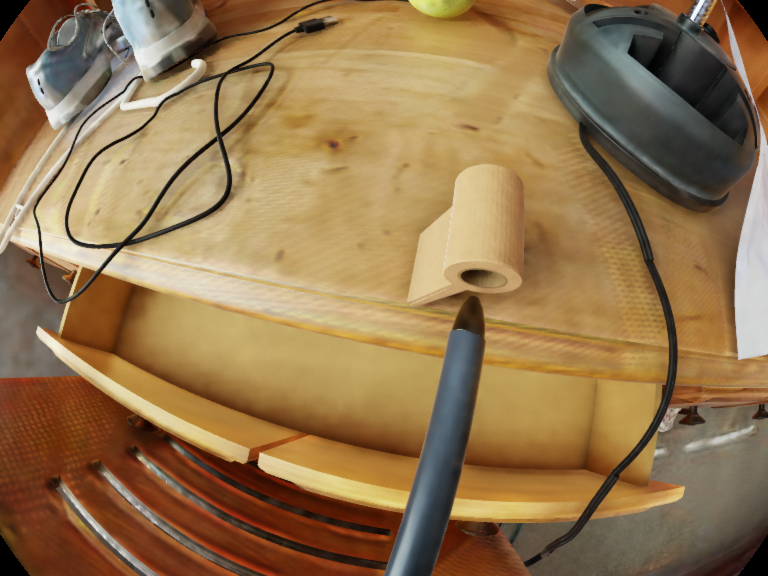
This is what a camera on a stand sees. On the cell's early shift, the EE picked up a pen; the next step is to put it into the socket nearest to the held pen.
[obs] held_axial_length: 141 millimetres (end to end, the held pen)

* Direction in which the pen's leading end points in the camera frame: [0.27, -0.82, 0.50]
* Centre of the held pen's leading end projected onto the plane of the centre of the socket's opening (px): x=474, y=287
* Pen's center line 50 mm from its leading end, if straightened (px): x=439, y=480
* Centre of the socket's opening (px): x=482, y=278

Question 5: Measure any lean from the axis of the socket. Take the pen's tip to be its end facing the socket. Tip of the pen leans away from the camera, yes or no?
Yes

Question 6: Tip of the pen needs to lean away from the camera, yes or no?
No
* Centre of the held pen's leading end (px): x=473, y=297

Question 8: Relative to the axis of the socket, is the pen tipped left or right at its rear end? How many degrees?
Left, 1 deg
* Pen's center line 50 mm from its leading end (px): x=434, y=486
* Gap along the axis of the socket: 3.1 mm
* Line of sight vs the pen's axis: 58 deg

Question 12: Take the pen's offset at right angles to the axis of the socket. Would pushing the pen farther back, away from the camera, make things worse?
Yes

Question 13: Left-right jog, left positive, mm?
-1.8 mm

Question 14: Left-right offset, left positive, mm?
1.8 mm
